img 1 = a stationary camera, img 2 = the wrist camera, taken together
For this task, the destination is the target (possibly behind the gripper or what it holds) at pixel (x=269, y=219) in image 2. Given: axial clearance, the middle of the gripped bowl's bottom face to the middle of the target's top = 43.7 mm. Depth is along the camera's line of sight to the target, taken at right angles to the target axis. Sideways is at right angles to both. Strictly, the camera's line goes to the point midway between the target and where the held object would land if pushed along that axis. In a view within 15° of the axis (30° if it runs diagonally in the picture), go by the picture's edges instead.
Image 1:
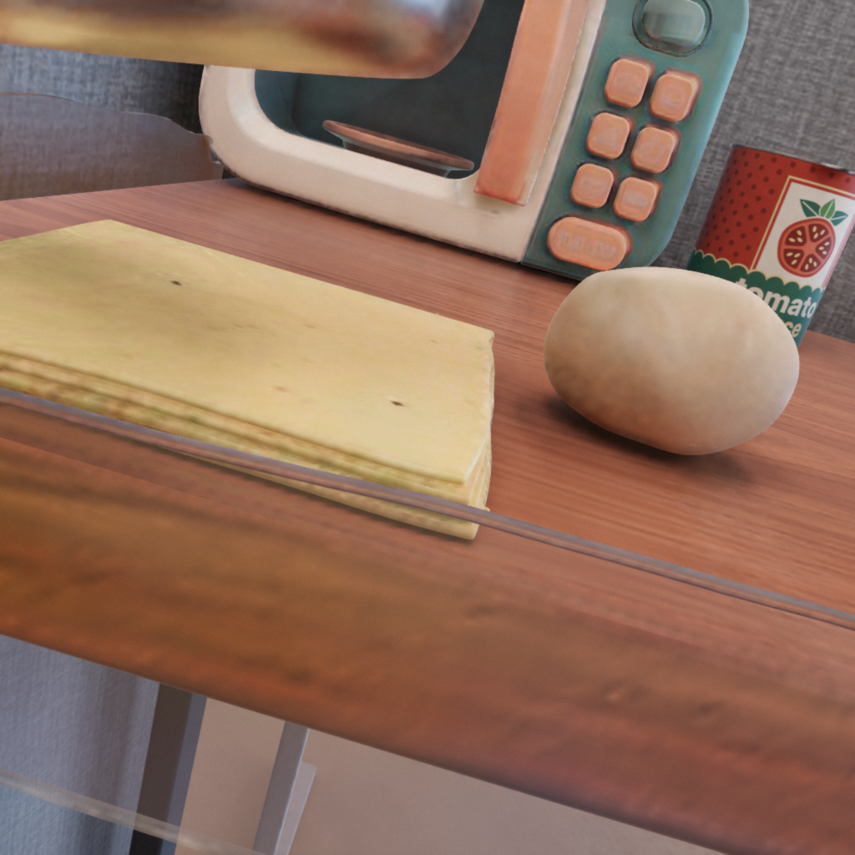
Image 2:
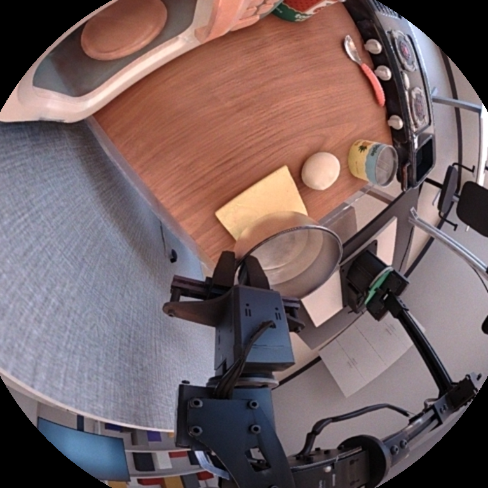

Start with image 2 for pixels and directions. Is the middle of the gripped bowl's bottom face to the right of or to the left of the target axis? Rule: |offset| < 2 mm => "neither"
Left

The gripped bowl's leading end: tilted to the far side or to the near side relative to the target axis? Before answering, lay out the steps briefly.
Leading end at (274, 244)
30 mm back along its center line: (284, 262)
If it were straight, that would be at (287, 258)
The difference has a component of 0.9 px to the far side
At about 0.65 px/mm, that's 0.9 / 0.65 = 1.4 mm
Its back end leans asin(1.4 / 30) = 3° that way, so its leading end points to the near side
Answer: Near side

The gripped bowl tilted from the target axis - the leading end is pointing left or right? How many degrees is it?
Right, 10 deg

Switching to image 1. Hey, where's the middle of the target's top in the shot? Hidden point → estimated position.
(240, 311)

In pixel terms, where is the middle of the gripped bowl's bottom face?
(196, 61)

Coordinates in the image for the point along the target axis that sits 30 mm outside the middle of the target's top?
(268, 161)

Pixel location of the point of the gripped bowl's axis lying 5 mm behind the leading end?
(195, 30)

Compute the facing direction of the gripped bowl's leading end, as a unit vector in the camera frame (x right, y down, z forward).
[-0.09, 0.90, 0.42]

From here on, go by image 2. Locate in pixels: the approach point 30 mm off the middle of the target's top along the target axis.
(280, 229)

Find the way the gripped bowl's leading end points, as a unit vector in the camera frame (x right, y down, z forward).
[-0.21, -0.64, 0.74]

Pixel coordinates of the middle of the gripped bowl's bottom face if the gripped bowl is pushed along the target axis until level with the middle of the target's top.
(260, 227)

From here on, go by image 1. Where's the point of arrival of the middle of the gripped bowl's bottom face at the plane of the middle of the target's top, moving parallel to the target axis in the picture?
(162, 290)
